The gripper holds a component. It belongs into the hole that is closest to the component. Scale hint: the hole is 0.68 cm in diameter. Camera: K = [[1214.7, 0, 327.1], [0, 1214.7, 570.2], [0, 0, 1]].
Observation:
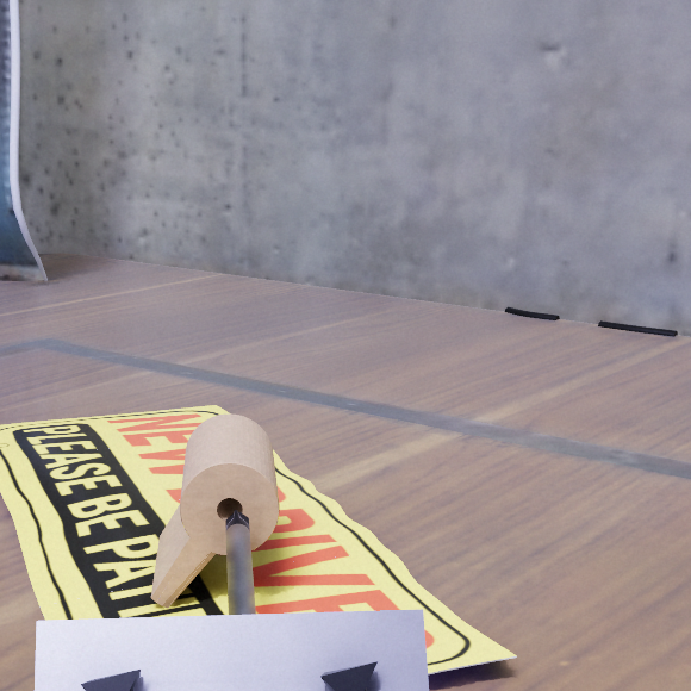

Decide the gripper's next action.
Tilt the component's tail end 2.8° nearer to the camera, pivoting on its leading end. Move the component 1.8 mm to the left. Then guide it straight in.
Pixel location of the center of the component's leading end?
(236, 512)
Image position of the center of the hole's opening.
(229, 510)
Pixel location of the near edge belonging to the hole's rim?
(229, 497)
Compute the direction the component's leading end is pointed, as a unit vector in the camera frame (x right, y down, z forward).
[-0.08, -0.43, 0.90]
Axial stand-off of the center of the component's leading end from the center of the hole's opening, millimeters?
2.5 mm
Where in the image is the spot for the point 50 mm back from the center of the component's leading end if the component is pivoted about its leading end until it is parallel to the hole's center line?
(238, 590)
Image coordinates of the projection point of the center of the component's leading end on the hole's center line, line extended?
(229, 513)
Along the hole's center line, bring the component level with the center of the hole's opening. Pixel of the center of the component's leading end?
(236, 509)
